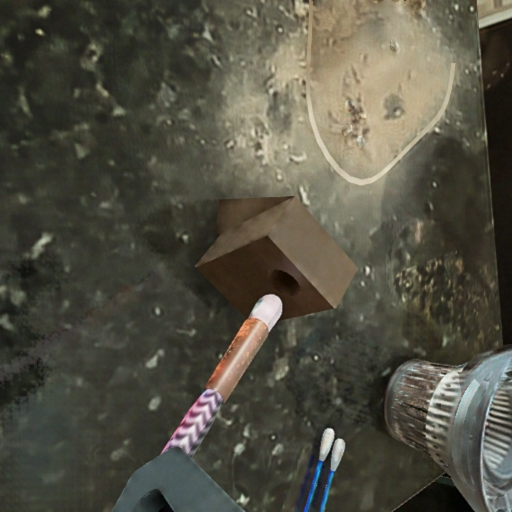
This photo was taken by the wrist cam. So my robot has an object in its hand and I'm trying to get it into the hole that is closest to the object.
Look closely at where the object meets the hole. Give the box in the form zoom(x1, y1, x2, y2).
zoom(190, 240, 340, 390)
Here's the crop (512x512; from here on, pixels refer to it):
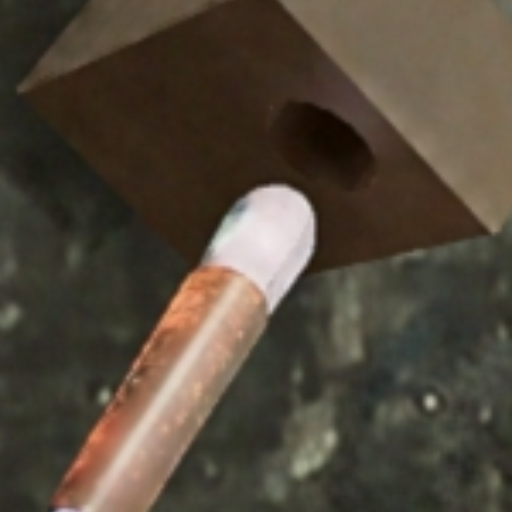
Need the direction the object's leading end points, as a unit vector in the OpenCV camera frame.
[0.42, -0.58, 0.70]
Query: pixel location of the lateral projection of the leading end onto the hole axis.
(299, 179)
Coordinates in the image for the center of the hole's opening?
(320, 146)
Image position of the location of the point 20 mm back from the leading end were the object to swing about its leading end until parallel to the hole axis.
(197, 342)
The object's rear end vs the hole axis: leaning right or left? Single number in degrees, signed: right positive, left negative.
0.8
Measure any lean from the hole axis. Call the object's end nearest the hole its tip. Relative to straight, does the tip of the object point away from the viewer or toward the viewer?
away
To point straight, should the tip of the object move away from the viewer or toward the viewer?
toward
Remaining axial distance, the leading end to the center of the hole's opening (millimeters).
4.8 mm
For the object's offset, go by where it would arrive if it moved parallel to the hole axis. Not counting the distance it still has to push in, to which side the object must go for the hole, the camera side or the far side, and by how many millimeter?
To the camera side, 4.2 mm.
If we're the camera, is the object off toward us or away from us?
away from us
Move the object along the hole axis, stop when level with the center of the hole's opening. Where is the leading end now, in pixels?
(312, 166)
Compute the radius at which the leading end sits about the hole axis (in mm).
4.3 mm
